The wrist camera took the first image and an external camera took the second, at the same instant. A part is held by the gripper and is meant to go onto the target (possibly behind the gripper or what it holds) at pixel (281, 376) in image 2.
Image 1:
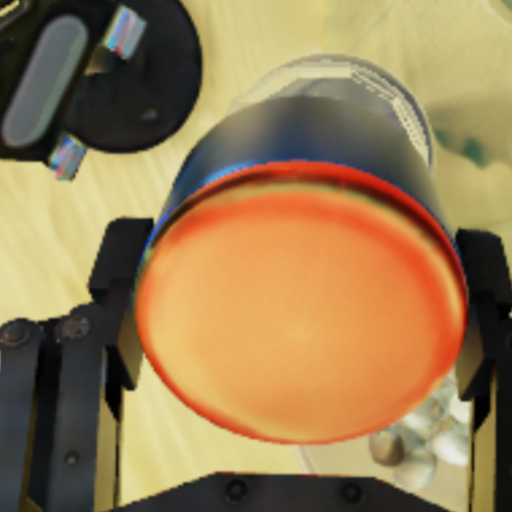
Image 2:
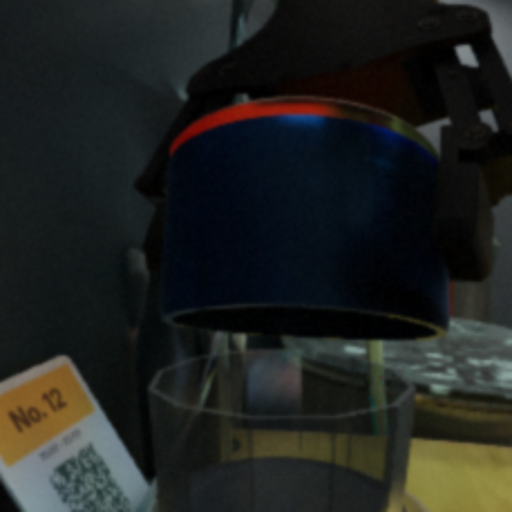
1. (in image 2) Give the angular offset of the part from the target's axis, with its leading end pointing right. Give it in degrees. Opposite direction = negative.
-1.8
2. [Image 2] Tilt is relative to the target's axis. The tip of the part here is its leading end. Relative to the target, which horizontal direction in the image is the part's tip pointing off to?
Left
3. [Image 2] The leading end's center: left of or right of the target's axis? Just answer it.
right
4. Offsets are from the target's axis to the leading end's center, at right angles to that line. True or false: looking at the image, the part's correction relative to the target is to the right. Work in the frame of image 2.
False
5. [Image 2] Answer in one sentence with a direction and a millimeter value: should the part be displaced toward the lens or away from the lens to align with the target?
It should be displaced 8 mm toward the lens.
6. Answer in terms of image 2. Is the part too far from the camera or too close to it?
Too far from the camera, by 8 mm.
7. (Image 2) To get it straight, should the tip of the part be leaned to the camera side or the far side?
Lean it 15.6° to the far side.
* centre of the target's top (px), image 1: [315, 183]
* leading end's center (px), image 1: [305, 227]
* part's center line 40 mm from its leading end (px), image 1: [301, 328]
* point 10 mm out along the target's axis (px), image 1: [311, 189]
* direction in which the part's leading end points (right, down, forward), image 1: [-0.01, -0.51, 0.86]
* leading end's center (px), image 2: [304, 325]
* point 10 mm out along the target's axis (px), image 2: [281, 330]
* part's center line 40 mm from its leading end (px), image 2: [304, 159]
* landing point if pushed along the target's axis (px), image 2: [304, 368]
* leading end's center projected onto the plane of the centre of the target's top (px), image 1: [309, 219]
